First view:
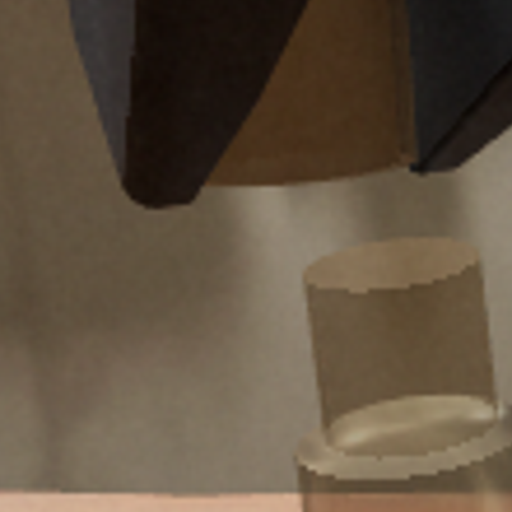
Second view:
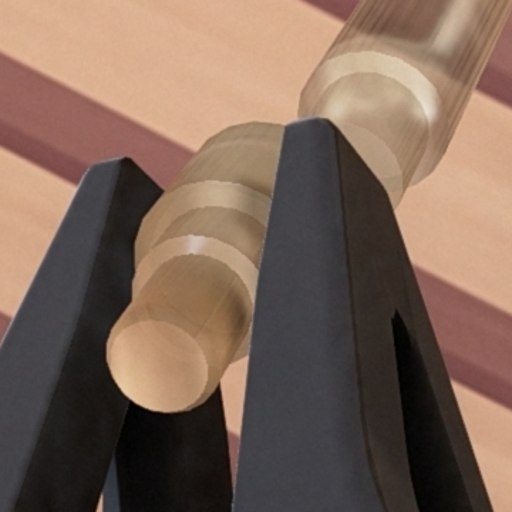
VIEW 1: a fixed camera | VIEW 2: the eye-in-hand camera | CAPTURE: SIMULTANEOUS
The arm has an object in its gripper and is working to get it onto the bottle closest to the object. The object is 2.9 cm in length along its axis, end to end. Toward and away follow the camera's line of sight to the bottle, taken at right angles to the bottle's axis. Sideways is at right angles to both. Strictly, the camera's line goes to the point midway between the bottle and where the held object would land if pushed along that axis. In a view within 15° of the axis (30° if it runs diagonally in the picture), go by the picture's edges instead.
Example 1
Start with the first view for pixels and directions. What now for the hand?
Tilt the object's rear end 2.9° left and 5.8° toward the camera, pivoting on its leading end. Shift the object 5 mm right. Then slide it straight on.
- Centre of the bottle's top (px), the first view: (391, 263)
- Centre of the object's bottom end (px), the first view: (298, 168)
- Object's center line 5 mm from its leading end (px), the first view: (291, 83)
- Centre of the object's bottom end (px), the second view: (265, 201)
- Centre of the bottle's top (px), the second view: (342, 177)
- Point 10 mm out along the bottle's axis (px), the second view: (309, 234)
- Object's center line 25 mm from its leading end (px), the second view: (175, 339)
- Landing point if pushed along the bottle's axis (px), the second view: (288, 166)
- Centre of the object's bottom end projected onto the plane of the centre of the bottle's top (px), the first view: (311, 272)
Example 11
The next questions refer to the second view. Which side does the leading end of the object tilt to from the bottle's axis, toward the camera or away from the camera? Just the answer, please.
Away
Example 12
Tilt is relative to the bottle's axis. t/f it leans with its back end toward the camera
true
